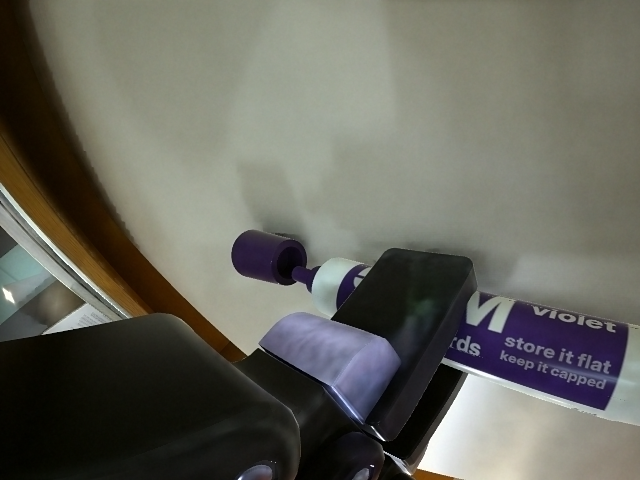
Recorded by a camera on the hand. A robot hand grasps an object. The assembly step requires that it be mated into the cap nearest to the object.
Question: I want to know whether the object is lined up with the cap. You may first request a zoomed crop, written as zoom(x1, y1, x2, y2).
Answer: zoom(240, 190, 370, 320)
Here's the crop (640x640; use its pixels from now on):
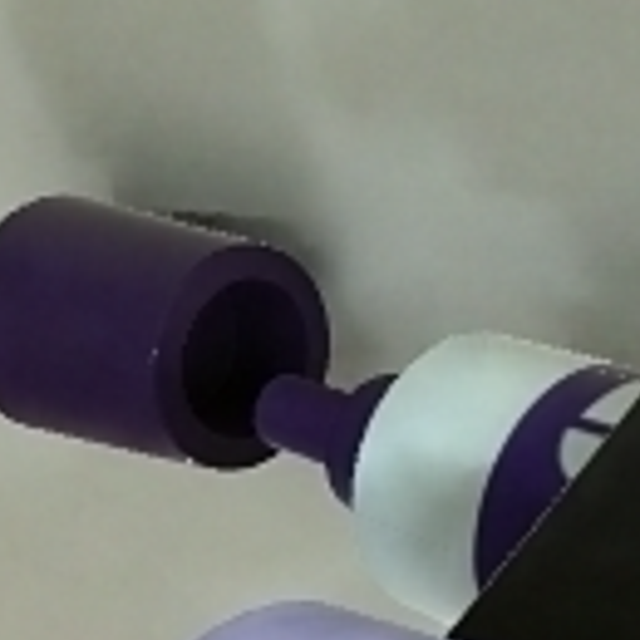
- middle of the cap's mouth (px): (247, 359)
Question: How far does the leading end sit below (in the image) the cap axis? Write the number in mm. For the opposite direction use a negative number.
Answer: +2.6
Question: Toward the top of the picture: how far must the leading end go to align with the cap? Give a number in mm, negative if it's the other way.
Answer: +2.6
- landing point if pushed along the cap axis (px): (243, 397)
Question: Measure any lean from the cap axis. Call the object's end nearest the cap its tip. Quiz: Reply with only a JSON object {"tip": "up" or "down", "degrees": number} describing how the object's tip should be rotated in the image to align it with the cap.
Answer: {"tip": "down", "degrees": 3}
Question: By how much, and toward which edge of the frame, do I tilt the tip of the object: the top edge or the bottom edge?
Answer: 3° toward the bottom edge
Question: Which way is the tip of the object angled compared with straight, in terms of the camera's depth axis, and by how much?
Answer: Away from the camera, 3°
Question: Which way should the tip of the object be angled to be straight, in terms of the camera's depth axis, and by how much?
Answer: Toward the camera, 3°
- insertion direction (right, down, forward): [-0.70, -0.10, 0.70]
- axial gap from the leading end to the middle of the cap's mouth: 2.5 mm
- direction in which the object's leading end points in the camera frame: [-0.65, -0.13, 0.75]
